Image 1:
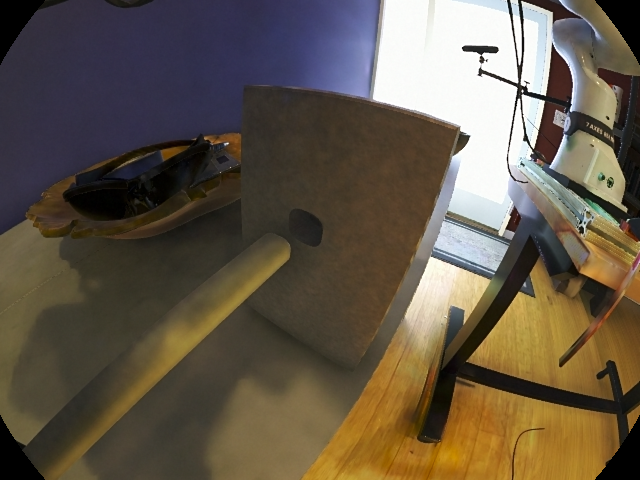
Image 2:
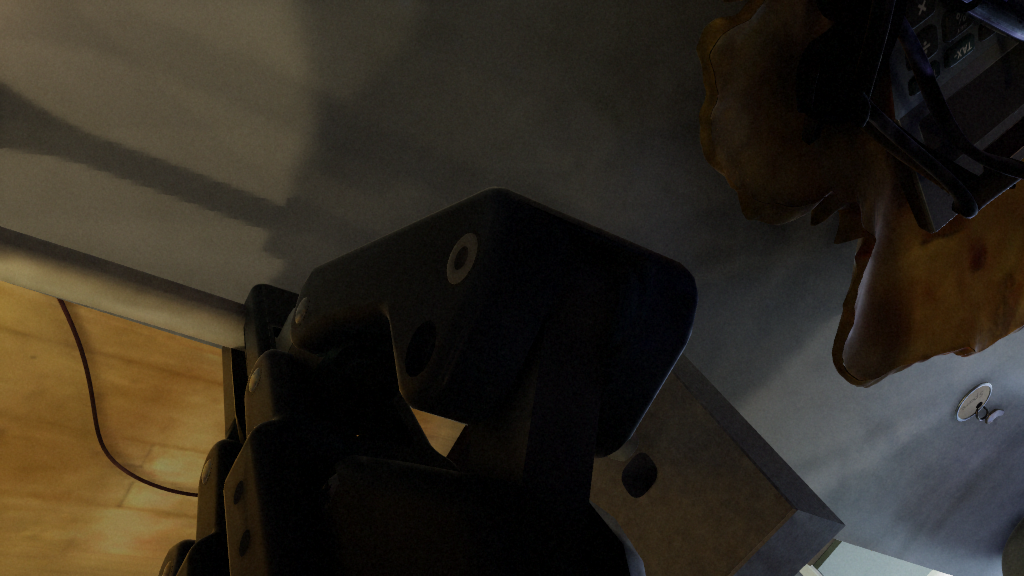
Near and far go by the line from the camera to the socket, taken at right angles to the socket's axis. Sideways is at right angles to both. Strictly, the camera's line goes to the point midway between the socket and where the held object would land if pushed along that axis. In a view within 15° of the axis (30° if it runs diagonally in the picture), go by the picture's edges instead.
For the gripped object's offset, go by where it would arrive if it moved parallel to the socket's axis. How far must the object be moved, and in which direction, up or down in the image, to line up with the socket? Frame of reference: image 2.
8 mm down
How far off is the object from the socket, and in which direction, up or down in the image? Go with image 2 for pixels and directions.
8 mm up
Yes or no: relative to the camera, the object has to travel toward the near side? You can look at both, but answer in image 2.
Yes
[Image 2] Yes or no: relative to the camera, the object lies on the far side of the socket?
Yes
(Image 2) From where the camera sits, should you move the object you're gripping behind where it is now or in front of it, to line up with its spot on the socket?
In front
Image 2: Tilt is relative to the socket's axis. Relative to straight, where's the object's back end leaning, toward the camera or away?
It's leaning away from the camera.
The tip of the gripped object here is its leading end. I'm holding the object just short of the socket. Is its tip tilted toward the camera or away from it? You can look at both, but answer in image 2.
Toward the camera.
